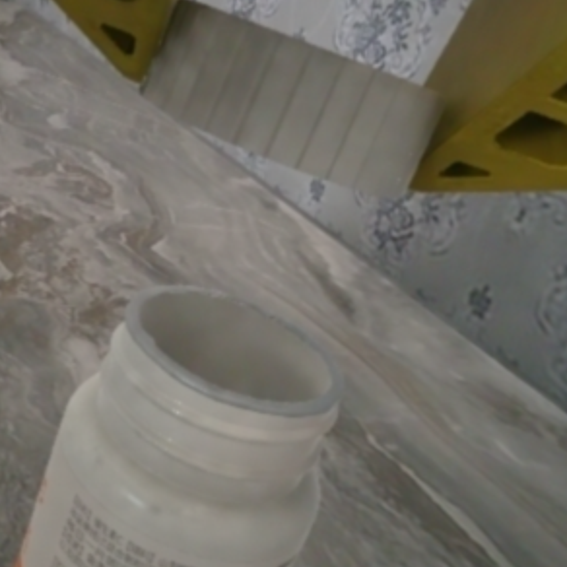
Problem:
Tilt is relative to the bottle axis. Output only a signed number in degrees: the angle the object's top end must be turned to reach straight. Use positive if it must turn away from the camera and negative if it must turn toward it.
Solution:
-7

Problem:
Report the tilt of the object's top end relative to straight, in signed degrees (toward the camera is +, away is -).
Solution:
-7°

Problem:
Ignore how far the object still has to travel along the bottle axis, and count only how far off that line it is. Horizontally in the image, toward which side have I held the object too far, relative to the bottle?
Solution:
The left.

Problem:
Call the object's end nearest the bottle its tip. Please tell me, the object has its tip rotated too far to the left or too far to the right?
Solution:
Too far to the left.

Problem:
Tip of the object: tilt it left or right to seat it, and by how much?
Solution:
Right by 3°

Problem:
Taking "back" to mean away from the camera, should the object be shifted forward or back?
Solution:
forward

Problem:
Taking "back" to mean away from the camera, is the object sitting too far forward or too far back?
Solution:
too far back
